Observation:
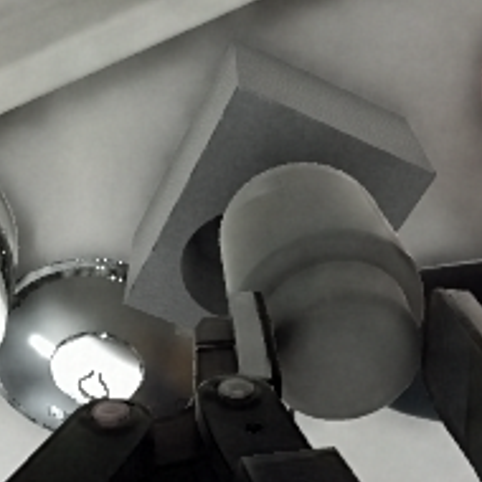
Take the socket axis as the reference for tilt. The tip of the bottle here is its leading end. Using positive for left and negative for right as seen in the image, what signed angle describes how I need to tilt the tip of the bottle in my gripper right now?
-3.3°
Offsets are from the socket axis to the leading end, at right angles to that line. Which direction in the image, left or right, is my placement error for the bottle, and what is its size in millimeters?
Right, 15 mm
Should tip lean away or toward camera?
toward
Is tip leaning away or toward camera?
away
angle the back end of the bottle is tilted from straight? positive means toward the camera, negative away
+10.2°
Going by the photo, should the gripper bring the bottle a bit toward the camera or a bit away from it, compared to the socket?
A bit away from the camera, 23 mm.
